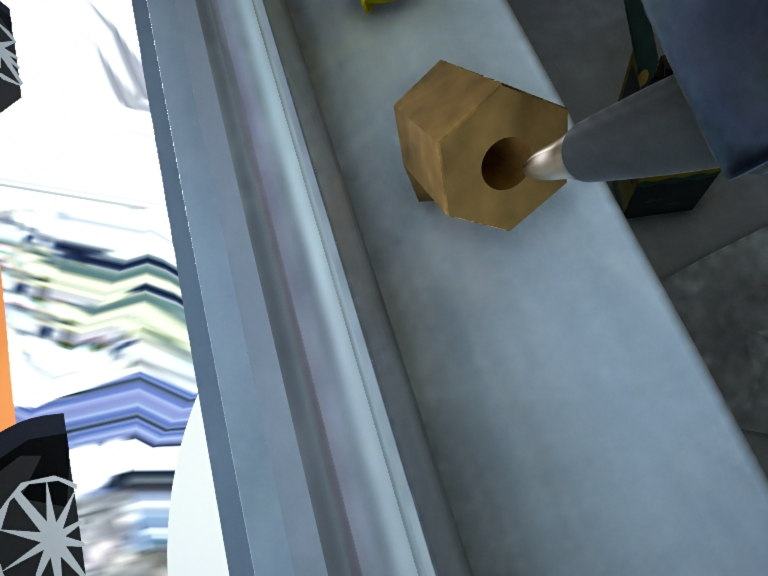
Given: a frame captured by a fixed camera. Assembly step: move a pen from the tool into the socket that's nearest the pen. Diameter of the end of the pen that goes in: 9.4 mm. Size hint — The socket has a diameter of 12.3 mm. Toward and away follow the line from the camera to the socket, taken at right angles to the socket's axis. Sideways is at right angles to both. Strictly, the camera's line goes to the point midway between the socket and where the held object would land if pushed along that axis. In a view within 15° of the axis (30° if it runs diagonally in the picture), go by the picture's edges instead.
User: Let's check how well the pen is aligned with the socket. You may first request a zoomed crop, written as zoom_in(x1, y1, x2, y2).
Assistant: zoom_in(430, 80, 640, 290)
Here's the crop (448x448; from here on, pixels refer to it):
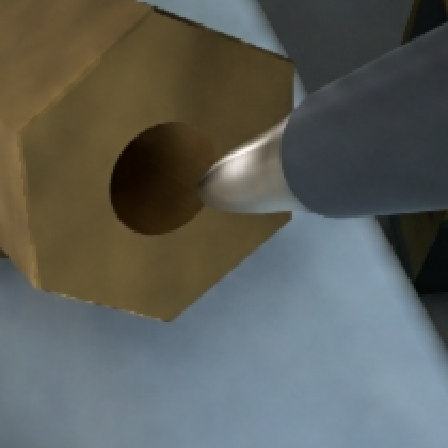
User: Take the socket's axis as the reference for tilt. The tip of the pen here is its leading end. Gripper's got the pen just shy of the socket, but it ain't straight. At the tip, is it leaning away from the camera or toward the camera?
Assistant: Away
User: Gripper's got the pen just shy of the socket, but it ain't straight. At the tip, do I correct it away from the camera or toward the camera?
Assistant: Toward
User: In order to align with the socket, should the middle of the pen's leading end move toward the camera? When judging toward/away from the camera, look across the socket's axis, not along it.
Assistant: No
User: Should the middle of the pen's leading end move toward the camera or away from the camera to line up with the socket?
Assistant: Away
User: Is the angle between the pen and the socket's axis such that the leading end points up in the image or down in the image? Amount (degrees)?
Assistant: Down, 18°
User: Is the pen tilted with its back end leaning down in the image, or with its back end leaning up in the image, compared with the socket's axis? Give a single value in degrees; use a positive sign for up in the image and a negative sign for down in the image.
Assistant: +18
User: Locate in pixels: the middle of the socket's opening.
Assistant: (163, 179)
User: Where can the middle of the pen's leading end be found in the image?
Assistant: (213, 189)
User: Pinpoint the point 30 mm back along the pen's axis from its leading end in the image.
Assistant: (390, 137)
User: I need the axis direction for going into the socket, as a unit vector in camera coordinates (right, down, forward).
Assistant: [-0.23, -0.51, 0.83]
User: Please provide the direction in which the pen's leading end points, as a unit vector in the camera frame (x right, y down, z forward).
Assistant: [-0.13, -0.11, 0.99]
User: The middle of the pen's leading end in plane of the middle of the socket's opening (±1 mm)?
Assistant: No
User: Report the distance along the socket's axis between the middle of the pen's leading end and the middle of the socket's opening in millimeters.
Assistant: 10.3 mm
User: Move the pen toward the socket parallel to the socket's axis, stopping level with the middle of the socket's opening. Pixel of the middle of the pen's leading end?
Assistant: (168, 160)
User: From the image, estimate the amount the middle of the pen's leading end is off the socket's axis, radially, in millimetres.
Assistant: 2.1 mm
